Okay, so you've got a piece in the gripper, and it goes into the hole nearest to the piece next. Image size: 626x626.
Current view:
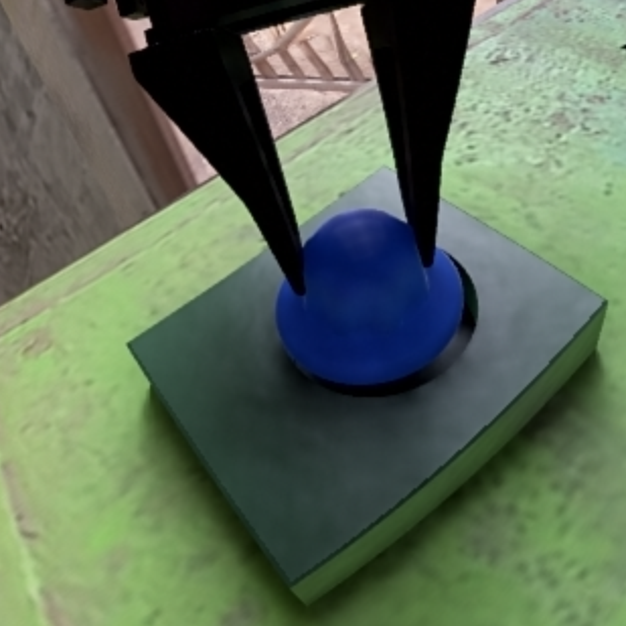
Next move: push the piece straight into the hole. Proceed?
No. Shift the piece 3 mm right. Then push it straight in.
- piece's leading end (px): (368, 303)
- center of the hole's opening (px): (378, 309)
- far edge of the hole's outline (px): (363, 240)
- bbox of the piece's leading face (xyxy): [277, 235, 462, 384]
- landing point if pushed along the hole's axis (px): (370, 310)
